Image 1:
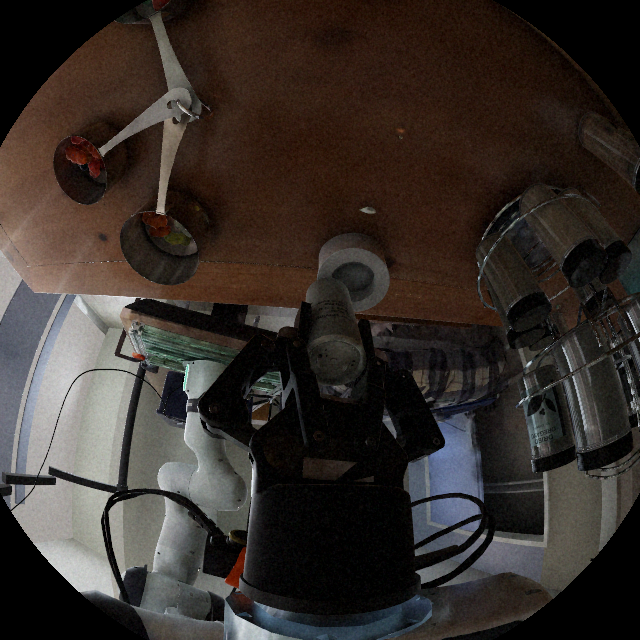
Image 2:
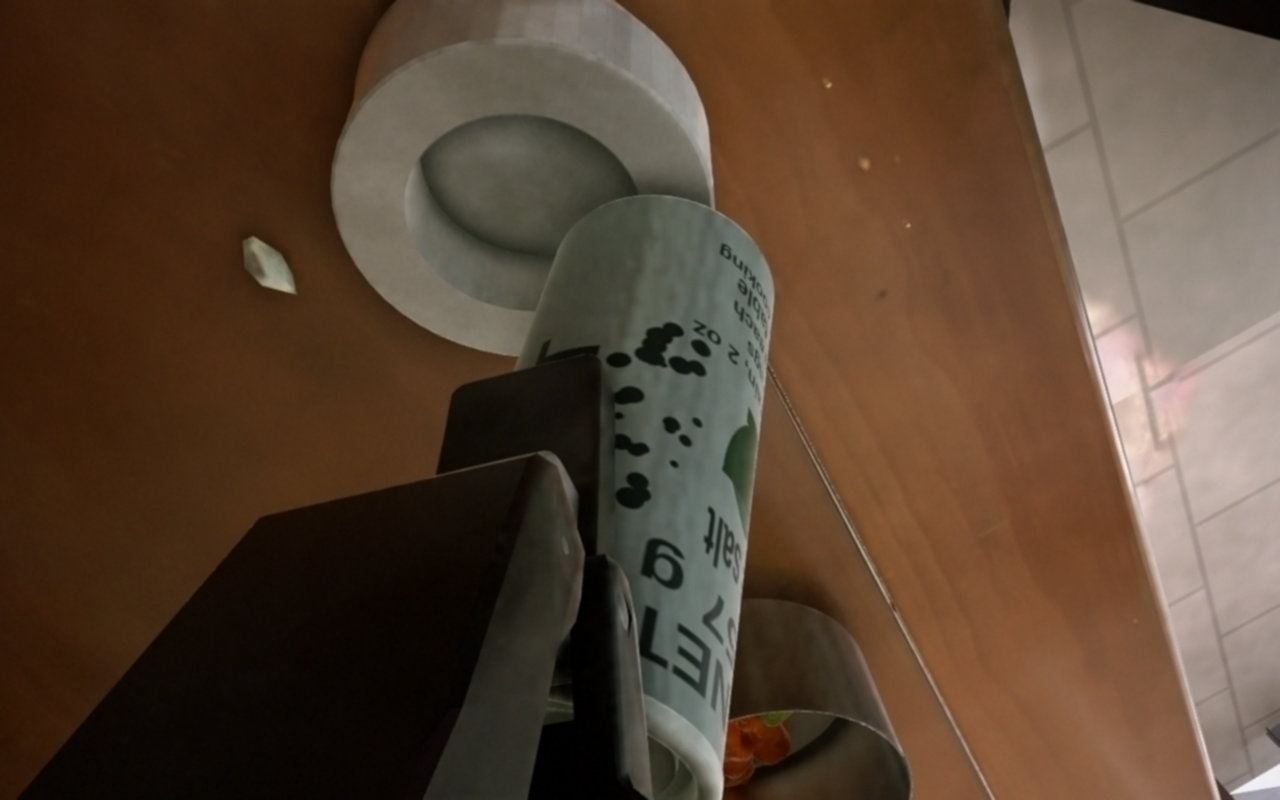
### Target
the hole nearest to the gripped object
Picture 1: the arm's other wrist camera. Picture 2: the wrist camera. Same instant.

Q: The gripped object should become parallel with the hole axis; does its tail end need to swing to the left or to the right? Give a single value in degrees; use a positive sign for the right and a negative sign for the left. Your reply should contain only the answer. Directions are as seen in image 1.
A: -6

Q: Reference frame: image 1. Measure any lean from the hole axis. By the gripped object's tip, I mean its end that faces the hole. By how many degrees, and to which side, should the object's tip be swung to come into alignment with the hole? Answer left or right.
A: 6 degrees, right

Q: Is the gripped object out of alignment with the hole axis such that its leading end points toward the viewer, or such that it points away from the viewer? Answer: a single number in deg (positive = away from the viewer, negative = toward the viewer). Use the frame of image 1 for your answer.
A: 7

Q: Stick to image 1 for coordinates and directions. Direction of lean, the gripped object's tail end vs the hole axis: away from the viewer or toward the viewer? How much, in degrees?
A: Toward, 7°

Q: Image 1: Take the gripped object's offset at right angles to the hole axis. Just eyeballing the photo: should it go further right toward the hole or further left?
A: It should go further right.

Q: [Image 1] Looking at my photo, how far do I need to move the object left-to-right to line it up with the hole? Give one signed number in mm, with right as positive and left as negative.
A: +23.7 mm

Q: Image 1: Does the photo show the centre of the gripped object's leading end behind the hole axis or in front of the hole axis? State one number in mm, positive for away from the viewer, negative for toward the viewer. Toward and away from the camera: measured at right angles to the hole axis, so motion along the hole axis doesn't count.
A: 14.1

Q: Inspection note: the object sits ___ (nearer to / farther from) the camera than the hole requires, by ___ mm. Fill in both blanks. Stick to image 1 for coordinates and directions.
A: Farther from, 14.1 mm

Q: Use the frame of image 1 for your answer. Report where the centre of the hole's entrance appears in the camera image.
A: (353, 282)

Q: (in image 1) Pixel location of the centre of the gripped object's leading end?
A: (327, 296)

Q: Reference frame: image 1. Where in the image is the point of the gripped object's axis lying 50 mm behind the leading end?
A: (330, 325)

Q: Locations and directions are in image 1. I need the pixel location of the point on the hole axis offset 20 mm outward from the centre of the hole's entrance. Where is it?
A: (353, 293)

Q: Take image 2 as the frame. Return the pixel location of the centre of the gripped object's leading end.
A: (663, 286)

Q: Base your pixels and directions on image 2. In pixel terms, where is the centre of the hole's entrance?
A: (524, 220)

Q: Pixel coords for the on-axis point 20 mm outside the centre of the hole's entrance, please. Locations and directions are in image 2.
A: (514, 291)

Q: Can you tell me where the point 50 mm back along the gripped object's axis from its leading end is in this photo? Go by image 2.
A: (614, 489)

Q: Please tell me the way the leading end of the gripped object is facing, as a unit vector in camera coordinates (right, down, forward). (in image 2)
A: [0.16, -0.69, 0.71]

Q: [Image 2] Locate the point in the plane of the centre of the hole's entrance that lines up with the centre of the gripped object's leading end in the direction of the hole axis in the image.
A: (662, 271)

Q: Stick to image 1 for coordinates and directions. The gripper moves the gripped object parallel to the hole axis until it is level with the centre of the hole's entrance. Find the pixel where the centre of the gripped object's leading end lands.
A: (327, 294)
